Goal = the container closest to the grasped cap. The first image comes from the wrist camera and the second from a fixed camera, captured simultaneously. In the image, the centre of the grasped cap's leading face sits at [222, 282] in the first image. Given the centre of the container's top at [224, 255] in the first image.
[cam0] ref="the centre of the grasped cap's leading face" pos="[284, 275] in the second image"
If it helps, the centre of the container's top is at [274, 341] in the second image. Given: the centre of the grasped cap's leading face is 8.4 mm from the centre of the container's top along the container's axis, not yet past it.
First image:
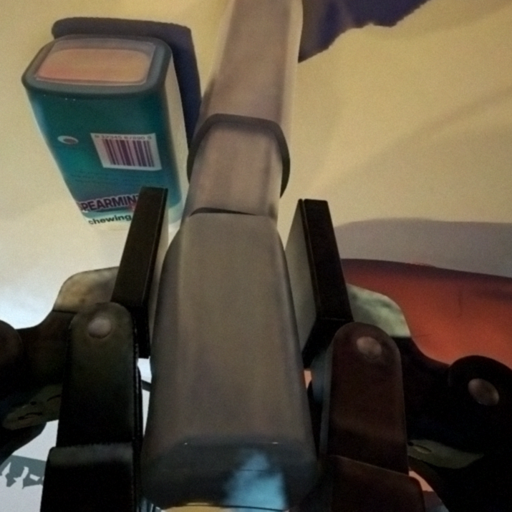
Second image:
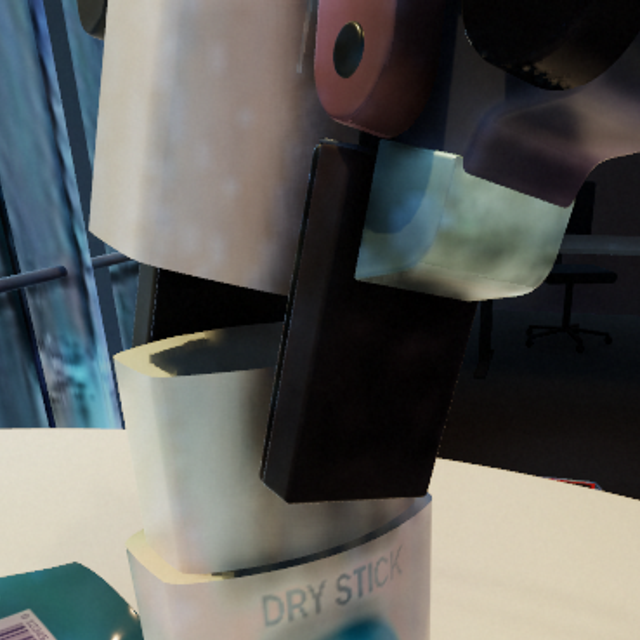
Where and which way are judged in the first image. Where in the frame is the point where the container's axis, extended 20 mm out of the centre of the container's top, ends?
[212, 332]

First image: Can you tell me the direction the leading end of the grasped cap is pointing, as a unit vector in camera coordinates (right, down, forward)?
[0.01, -0.70, 0.71]

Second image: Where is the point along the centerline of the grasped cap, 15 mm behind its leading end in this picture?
[307, 149]

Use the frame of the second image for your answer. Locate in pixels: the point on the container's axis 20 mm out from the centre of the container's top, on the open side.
[259, 175]

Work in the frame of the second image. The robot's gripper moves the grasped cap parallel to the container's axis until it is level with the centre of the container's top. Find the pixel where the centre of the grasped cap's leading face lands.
[289, 340]

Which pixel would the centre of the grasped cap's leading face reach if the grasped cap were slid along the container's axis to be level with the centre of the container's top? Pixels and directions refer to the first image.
[227, 252]

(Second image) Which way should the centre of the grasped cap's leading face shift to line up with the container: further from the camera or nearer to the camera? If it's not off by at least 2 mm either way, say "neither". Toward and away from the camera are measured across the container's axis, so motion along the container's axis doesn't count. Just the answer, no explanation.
neither

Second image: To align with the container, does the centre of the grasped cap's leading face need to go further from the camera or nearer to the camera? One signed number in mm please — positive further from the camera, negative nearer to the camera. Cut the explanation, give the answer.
-1

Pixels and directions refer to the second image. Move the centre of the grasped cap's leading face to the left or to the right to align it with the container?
Left

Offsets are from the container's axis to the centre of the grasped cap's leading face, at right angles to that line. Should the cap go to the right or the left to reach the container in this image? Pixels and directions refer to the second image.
The left

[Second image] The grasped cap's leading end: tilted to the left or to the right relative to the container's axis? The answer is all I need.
Left

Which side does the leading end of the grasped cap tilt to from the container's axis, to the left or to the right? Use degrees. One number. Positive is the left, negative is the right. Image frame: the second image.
+16
